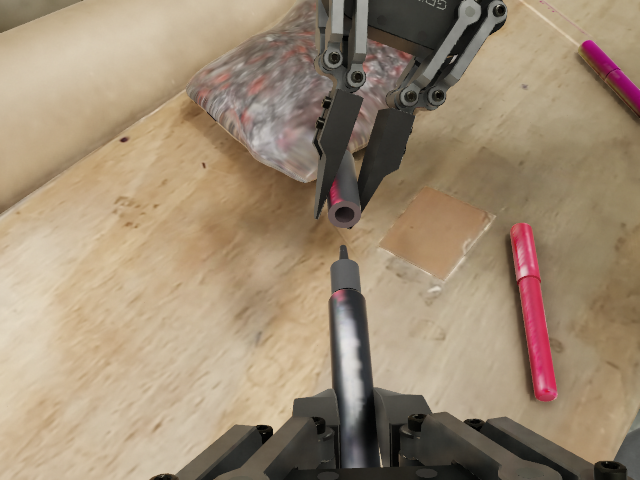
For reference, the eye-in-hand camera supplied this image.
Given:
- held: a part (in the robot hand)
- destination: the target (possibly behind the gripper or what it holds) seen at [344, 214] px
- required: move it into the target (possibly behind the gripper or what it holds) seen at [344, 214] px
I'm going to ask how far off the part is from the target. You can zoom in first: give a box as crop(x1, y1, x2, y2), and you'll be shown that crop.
crop(230, 130, 430, 330)
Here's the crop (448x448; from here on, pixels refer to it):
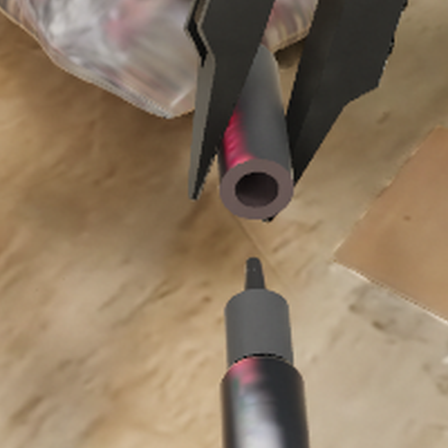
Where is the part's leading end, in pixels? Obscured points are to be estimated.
[253, 261]
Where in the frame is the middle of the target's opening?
[256, 189]
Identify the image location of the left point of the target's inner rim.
[234, 192]
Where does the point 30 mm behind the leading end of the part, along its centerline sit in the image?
[261, 387]
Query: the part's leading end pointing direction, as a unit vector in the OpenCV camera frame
[-0.02, -0.71, 0.71]
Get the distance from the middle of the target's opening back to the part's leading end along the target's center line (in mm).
32 mm
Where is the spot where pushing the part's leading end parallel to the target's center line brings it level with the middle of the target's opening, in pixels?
[244, 162]
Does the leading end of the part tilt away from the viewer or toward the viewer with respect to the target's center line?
Toward
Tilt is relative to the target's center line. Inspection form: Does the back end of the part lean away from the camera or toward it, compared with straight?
The back end leans 7° away from the camera.
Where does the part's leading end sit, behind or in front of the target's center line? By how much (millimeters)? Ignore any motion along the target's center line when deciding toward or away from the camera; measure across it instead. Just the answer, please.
In front, 7 mm
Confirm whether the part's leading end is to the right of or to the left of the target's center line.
Left
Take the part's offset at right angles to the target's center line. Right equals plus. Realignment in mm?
2 mm
